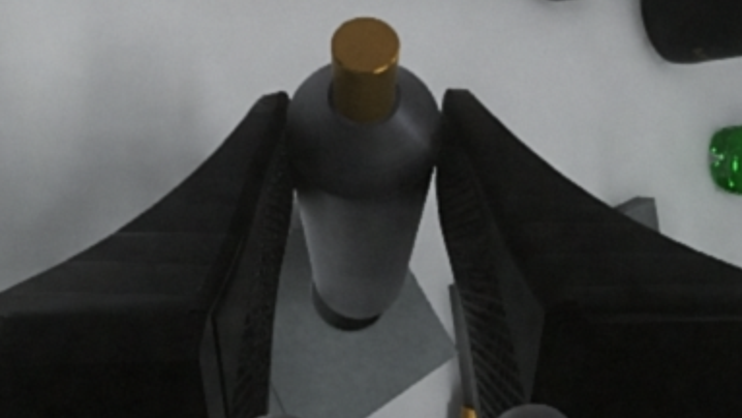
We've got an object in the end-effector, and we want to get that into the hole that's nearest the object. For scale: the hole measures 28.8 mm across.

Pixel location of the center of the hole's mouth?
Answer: [351, 286]
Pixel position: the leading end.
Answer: [359, 270]
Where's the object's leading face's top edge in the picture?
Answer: [359, 224]
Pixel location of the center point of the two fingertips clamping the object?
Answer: [361, 131]
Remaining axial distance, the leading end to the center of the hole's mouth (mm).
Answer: Hard to tell when looking along the axis: about 32 to 56 mm. A look from the side would help.
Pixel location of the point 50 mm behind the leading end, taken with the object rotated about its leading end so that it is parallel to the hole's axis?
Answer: [368, 248]
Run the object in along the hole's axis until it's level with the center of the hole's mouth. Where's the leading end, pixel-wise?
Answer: [355, 280]
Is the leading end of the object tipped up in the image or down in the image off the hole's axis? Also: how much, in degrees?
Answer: down, 9 degrees
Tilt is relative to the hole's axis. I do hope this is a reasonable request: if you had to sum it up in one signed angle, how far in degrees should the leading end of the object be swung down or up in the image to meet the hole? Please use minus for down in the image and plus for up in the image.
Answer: +9°
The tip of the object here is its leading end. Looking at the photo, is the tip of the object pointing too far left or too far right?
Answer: It's pointing too far right.
